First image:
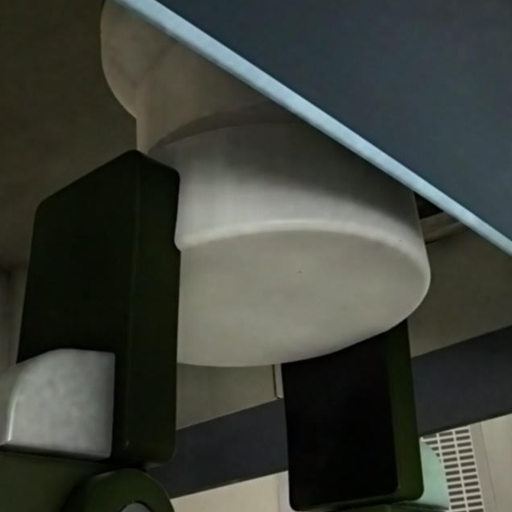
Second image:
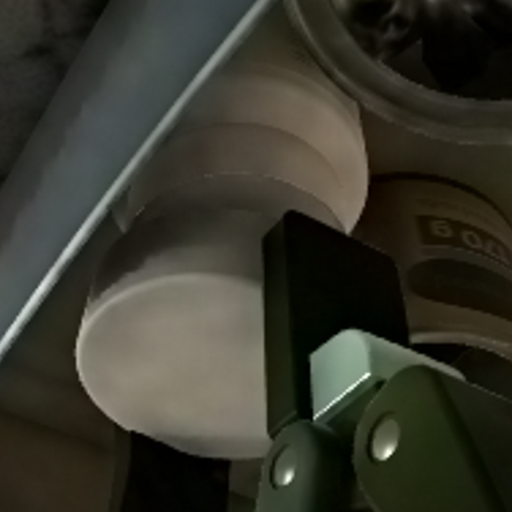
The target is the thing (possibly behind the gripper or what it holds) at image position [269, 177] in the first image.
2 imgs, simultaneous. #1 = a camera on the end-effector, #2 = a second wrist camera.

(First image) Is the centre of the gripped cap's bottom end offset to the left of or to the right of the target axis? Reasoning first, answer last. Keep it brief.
Leading end at (259, 216), target at (269, 177)
Gap along the axis ≈ 8.2 mm
Pushed straight on, it lands at (255, 169)
Its miss has a component of 13.3 px to the left
Scale that way ≈ 6.35 px/mm
Offset = 13.3 / 6.35 = 2.1 mm
=> Left
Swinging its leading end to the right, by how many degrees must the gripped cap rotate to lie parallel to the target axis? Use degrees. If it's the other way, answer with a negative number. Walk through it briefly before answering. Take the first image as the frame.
Leading end at (259, 216)
10 mm back along its center line: (265, 274)
If it were straight, that would be at (264, 277)
The difference has a component of 1.2 px to the right
At about 6.84 px/mm, that's 1.2 / 6.84 = 0.2 mm
Its back end leans asin(0.2 / 10) = 1° that way, so its leading end points to the left
=> 1
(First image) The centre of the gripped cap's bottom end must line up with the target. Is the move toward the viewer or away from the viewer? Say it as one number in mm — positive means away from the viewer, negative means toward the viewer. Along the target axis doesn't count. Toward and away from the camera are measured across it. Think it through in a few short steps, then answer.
The first image: leading end at (259, 216), target at (269, 177)
The second image: leading end at (225, 310), target at (236, 265)
Let g be the gap along the axis, d the offset away from the first image's camera, and s the offset to the right in the first image
s ≈ -2.1 mm
In the first image it looks 5.8 mm out along the axis: 0.87 g + 0.49 d = 5.8
In the second image it looks -1.9 mm across the axis (right is positive): 0.94 d - 0.34 s = -1.9
Solving: g = 8.2 mm, d = -2.8 mm
=> 2.8
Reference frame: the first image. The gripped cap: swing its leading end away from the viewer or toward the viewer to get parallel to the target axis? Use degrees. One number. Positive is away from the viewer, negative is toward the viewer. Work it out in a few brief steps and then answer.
If it were straight, the gripped cap would be seen about 64° from end-on
It's seen about 59° from end-on
Its back end leans 64 - 59 = 5° toward the viewer, so its leading end points away from the viewer
=> -5
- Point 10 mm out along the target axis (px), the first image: (274, 233)
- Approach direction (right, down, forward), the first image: [-0.11, -0.90, 0.41]
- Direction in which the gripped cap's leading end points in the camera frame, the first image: [-0.13, -0.87, 0.48]
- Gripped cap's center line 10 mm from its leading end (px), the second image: (220, 354)
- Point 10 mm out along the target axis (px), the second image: (236, 306)
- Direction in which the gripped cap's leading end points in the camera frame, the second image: [0.14, -0.77, 0.62]
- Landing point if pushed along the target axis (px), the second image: (225, 276)
